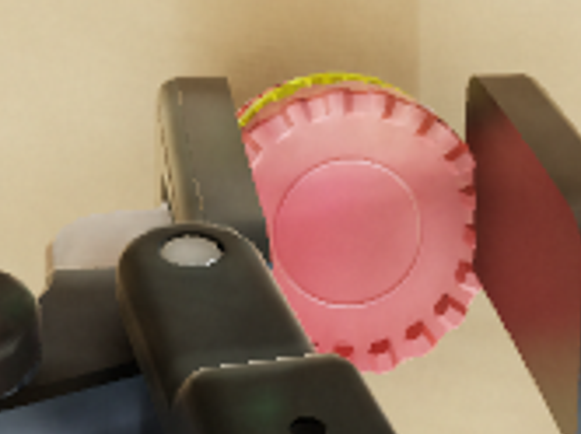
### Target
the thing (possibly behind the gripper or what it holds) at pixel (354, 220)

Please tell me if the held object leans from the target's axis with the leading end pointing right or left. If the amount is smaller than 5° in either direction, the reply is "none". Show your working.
Leading end at [342, 220]
10 mm back along its center line: [359, 251]
If it were straight, that would be at [357, 226]
The difference has a component of 1.9 px right
At about 9.45 px/mm, that's 1.9 / 9.45 = 0.2 mm
Its back end leans asin(0.2 / 10) = 1° that way, so its leading end points left
=> none

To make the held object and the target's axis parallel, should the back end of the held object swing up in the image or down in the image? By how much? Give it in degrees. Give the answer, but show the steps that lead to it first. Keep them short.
Leading end at [342, 220]
10 mm back along its center line: [359, 251]
If it were straight, that would be at [357, 226]
The difference has a component of 24.9 px down in the image
At about 9.85 px/mm, that's 24.9 / 9.85 = 2.5 mm
Its back end leans asin(2.5 / 10) = 14° that way, so its leading end points up in the image
=> up, 14°

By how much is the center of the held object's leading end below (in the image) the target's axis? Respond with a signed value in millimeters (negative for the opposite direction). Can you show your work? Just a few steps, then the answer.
Leading end at [342, 220], target at [354, 220]
Gap along the axis ≈ 8.6 mm
Pushed straight on, it lands at [330, 215]
Its miss has a component of 4.6 px up in the image
Scale that way ≈ 8.82 px/mm
Offset = 4.6 / 8.82 = 0.5 mm
=> -0.5
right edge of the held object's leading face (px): [482, 219]
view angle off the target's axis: 10°
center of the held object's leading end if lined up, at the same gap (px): [367, 225]
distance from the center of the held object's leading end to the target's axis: 2.8 mm
